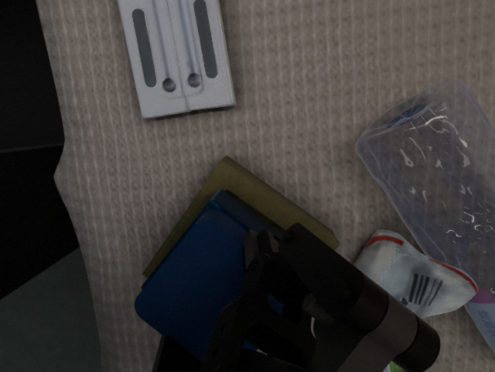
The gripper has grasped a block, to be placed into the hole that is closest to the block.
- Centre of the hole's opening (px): (239, 258)
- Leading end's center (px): (229, 258)
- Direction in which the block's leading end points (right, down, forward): [0.07, -0.15, 0.99]
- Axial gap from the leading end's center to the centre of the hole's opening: 4.0 mm
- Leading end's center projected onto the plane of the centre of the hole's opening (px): (230, 256)
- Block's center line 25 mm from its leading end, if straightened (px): (224, 275)
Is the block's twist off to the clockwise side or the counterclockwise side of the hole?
clockwise
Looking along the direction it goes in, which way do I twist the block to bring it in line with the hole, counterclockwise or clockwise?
Twist it 3° counterclockwise.
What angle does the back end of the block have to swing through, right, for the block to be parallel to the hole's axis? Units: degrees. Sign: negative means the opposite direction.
1
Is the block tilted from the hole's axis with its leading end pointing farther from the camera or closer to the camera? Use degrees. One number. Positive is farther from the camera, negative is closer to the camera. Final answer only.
1
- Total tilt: 2°
